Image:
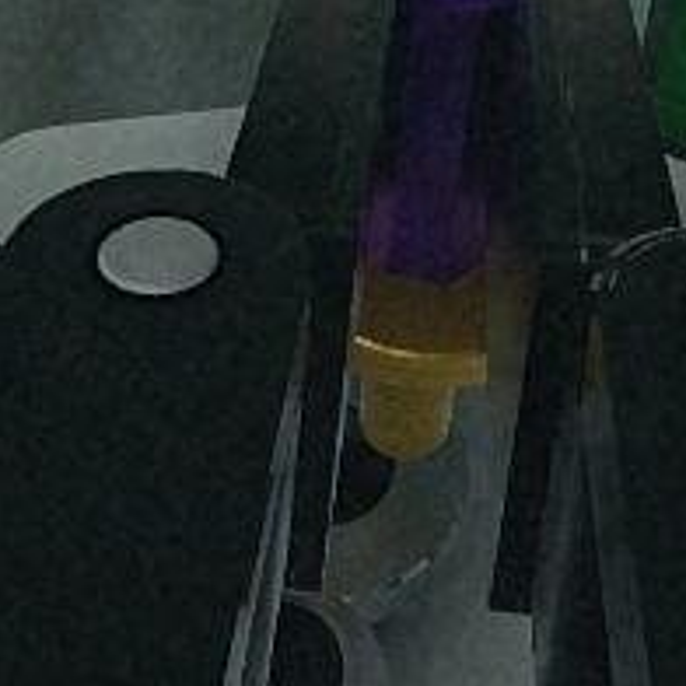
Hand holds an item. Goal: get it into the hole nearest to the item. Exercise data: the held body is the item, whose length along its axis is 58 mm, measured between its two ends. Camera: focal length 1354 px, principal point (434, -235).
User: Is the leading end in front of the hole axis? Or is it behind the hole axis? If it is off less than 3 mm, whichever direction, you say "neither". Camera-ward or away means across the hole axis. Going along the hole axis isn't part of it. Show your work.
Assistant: Leading end at (402, 436), hole at (327, 460)
Gap along the axis ≈ 4.3 mm
Pushed straight in, it lands at (399, 468)
Its miss has a component of 2.3 px toward the viewer
Scale that way ≈ 9.93 px/mm
Offset = 2.3 / 9.93 = 0.2 mm
So: neither

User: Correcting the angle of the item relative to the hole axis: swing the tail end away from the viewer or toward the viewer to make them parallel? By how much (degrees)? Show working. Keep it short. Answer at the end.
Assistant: If it were straight, the item would be seen about 37° from end-on
It's seen about 33° from end-on
Its tail end leans 37 - 33 = 4° toward the viewer, so its leading end points away from the viewer
So: away, 4 deg

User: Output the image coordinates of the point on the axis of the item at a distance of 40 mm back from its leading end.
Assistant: (440, 113)

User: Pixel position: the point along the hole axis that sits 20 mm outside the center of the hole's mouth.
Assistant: (336, 303)

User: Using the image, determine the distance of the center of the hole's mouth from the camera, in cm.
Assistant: 14.0 cm

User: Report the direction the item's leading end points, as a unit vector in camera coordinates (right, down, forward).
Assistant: [-0.08, 0.86, 0.51]

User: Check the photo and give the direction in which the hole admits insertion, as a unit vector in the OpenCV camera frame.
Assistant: [-0.08, 0.89, 0.44]

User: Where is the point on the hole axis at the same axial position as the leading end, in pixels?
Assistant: (328, 429)
